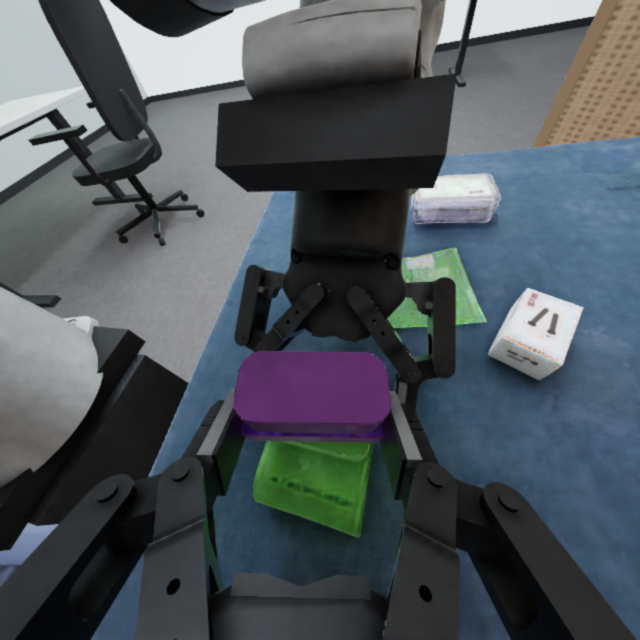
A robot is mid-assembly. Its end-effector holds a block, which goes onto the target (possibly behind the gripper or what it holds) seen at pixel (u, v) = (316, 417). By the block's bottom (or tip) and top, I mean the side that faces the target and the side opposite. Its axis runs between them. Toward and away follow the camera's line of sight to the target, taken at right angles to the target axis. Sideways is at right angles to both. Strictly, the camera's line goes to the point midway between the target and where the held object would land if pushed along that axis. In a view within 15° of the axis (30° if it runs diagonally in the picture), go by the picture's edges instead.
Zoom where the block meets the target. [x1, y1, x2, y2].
[230, 340, 430, 540]
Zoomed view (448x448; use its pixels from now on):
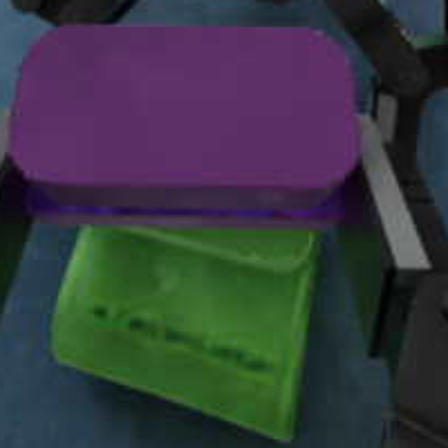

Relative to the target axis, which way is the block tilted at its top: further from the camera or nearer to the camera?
Nearer

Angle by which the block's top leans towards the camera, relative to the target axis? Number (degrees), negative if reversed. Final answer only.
7

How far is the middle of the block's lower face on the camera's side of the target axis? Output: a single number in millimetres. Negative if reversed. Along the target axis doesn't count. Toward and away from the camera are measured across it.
-2.3

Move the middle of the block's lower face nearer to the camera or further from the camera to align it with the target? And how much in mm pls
Nearer, 2.3 mm

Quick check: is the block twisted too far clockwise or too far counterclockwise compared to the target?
counterclockwise

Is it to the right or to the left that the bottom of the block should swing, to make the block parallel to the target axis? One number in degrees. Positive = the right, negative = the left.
5

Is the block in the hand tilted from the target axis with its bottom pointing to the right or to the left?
Left

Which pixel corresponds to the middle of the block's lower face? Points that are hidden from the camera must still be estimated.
(188, 154)

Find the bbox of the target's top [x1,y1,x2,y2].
[76, 103, 322, 260]

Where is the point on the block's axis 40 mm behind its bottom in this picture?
(183, 103)

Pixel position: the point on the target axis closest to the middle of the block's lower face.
(189, 165)

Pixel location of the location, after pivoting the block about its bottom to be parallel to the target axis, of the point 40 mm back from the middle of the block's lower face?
(151, 92)

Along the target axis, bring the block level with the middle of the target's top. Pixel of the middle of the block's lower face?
(193, 163)
